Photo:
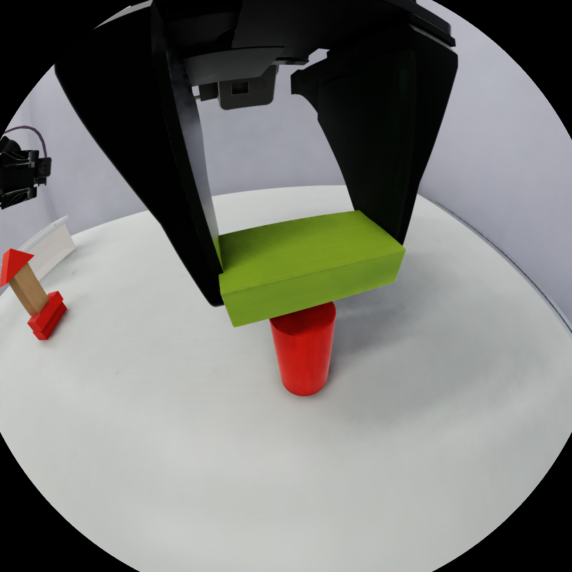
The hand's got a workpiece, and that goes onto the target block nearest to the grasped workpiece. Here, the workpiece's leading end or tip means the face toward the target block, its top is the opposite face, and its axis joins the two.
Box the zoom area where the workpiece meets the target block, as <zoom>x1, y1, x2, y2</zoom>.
<zoom>160, 120, 430, 390</zoom>
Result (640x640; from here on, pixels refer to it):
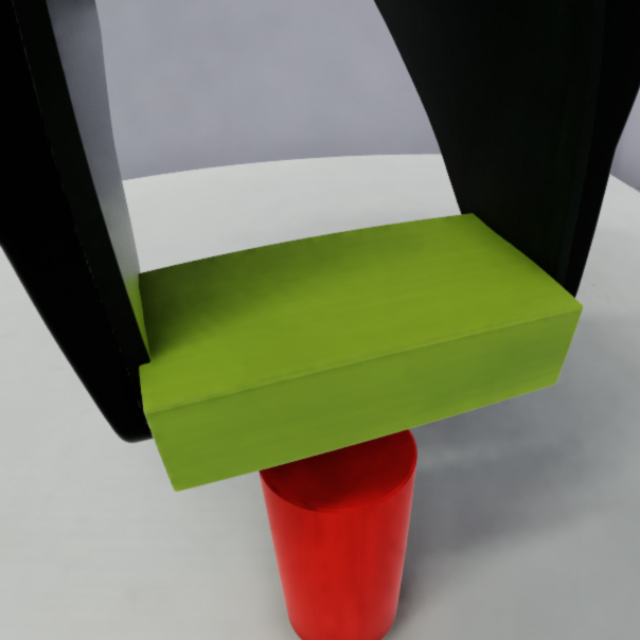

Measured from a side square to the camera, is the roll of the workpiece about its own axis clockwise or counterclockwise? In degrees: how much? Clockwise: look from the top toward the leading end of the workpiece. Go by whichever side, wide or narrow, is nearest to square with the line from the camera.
Counterclockwise, 22 deg

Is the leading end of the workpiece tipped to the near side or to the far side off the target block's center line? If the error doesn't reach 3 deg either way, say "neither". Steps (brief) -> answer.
Leading end at [349, 366]
10 mm back along its center line: [351, 304]
If it were straight, that would be at [348, 299]
The difference has a component of 4.1 px to the near side
At about 4.04 px/mm, that's 4.1 / 4.04 = 1.0 mm
Its top leans asin(1.0 / 10) = 6° that way, so its leading end points to the far side
So: Far side

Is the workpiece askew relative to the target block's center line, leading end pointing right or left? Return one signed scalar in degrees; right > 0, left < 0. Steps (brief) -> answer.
Leading end at [349, 366]
10 mm back along its center line: [351, 304]
If it were straight, that would be at [348, 299]
The difference has a component of 3.0 px right
At about 8.35 px/mm, that's 3.0 / 8.35 = 0.4 mm
Its top leans asin(0.4 / 10) = 2° that way, so its leading end points left
So: -2

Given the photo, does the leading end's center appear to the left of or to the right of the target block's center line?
Right

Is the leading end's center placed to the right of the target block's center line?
Yes

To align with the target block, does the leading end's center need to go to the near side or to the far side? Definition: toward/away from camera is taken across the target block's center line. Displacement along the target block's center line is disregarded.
Far side

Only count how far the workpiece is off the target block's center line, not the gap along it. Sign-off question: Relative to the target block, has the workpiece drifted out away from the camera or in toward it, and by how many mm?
In toward the camera, 0.9 mm
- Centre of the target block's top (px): [336, 447]
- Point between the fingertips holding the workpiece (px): [328, 316]
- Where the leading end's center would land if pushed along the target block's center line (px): [351, 451]
